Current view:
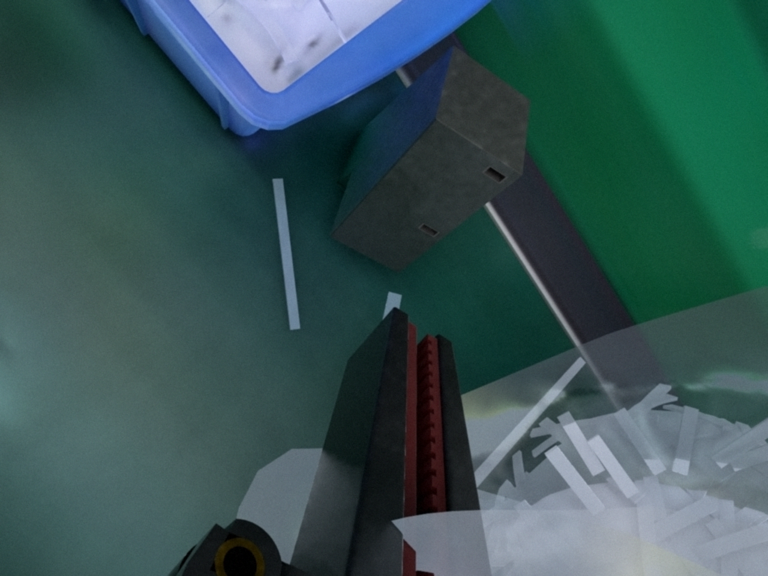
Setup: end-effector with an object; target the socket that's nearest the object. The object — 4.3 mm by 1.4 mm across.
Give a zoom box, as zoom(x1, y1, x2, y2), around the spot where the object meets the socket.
zoom(360, 170, 510, 320)
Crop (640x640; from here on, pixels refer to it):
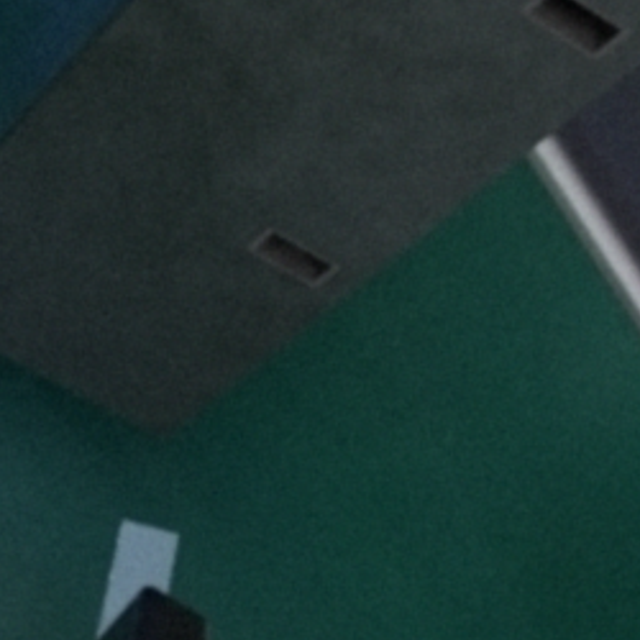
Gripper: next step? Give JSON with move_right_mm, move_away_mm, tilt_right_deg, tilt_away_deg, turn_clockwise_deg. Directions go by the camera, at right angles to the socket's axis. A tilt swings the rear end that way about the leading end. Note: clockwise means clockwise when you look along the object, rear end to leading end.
{"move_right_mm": 6.2, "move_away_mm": -0.2, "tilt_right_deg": -2, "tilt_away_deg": 17, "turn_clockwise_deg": 21}
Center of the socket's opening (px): (293, 258)
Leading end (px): (149, 534)
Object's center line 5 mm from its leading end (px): (140, 577)
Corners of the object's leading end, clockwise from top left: (124, 520), (178, 534), (174, 547), (120, 533)
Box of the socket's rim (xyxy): [253, 232, 333, 283]
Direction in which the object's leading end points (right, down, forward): [0.15, -0.64, 0.76]
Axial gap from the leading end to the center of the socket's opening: 30 mm
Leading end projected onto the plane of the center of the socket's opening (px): (220, 243)
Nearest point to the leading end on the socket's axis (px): (228, 551)
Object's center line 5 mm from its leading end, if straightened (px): (135, 588)
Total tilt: 17°
